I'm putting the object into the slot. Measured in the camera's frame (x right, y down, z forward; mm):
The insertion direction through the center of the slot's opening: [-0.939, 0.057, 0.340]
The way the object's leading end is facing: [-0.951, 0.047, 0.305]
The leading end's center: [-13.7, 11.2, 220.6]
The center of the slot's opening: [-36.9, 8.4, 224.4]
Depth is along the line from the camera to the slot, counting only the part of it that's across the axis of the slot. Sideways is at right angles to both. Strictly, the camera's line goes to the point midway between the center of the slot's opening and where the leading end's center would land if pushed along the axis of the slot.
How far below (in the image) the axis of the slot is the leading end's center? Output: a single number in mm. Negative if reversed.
4.0
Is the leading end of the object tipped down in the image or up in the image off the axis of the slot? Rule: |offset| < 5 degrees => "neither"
neither
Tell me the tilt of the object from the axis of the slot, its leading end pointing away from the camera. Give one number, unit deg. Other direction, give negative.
-2
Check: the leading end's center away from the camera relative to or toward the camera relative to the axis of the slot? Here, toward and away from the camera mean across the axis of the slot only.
away
